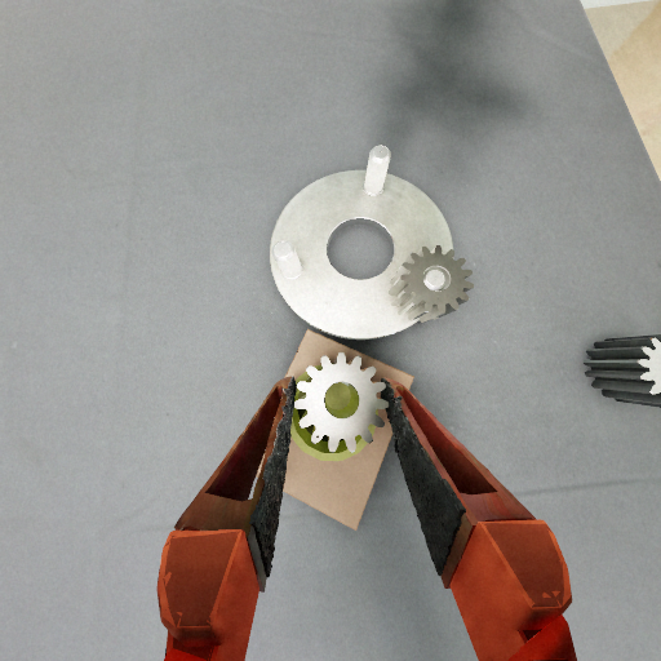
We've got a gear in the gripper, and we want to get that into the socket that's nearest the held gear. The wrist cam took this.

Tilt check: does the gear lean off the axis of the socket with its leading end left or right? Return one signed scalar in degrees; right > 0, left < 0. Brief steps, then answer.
Leading end at (337, 395)
20 mm back along its center line: (340, 398)
If it were straight, that would be at (337, 403)
The difference has a component of 3.0 px right
At about 2.14 px/mm, that's 3.0 / 2.14 = 1.4 mm
Its back end leans asin(1.4 / 20) = 4° that way, so its leading end points left
Final answer: -4
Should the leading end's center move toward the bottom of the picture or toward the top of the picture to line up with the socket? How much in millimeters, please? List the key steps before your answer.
Leading end at (337, 395), socket at (331, 410)
Gap along the axis ≈ 2.8 mm
Pushed straight in, it lands at (337, 394)
Its miss has a component of 15.7 px toward the top of the picture
Scale that way ≈ 1.81 px/mm
Offset = 15.7 / 1.81 = 8.7 mm
Final answer: Down, 8.7 mm
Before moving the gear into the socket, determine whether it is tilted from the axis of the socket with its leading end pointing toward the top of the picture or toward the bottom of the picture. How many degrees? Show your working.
Leading end at (337, 395)
20 mm back along its center line: (340, 398)
If it were straight, that would be at (337, 403)
The difference has a component of 4.4 px toward the top of the picture
At about 2.24 px/mm, that's 4.4 / 2.24 = 2.0 mm
Its back end leans asin(2.0 / 20) = 6° that way, so its leading end points toward the bottom of the picture
Final answer: Down, 6°
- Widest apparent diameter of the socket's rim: 83 px
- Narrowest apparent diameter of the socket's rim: 79 px
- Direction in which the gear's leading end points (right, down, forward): [-0.04, 0.26, 0.97]
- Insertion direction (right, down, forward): [0.03, 0.16, 0.99]
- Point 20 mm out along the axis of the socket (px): (329, 421)
